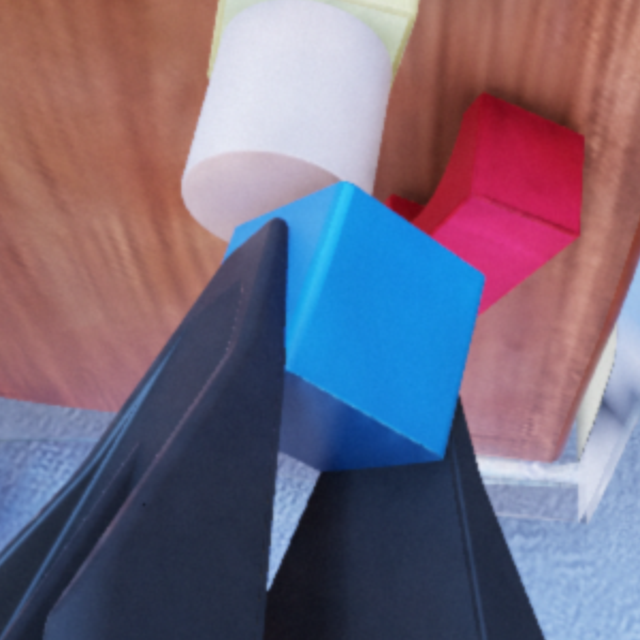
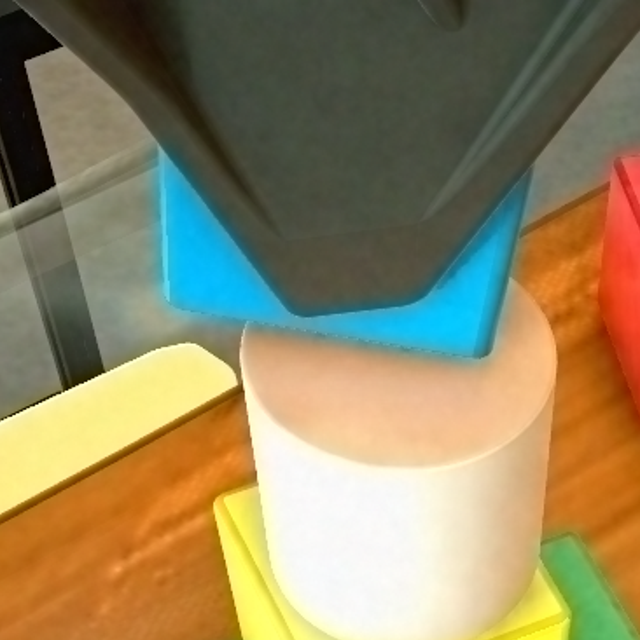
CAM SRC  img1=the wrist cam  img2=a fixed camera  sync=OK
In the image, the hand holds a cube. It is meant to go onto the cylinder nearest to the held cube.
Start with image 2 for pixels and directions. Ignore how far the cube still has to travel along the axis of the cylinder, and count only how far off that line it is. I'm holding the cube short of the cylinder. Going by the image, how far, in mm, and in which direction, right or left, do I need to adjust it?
4.4 mm, right
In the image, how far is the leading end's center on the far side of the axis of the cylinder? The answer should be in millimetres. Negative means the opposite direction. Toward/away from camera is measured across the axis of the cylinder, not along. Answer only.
+13.2
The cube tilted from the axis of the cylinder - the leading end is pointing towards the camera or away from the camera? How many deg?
4 deg away
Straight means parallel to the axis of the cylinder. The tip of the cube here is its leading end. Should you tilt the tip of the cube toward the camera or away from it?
toward
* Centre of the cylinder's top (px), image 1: x=273, y=209
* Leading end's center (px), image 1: x=358, y=251
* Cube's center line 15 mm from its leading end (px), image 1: x=331, y=339
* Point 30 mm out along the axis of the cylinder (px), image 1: x=233, y=387
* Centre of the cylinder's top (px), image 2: x=400, y=348
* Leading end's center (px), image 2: x=346, y=217
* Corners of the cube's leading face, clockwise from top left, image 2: x=208, y=79, x=508, y=137, x=491, y=363, x=159, y=310
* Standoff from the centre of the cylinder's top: 3.4 mm
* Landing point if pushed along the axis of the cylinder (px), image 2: x=348, y=245
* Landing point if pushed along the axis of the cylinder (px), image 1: x=361, y=233
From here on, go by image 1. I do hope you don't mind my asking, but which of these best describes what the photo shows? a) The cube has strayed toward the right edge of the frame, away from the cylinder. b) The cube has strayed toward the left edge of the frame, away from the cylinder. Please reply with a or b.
a
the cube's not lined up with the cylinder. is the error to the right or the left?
to the right
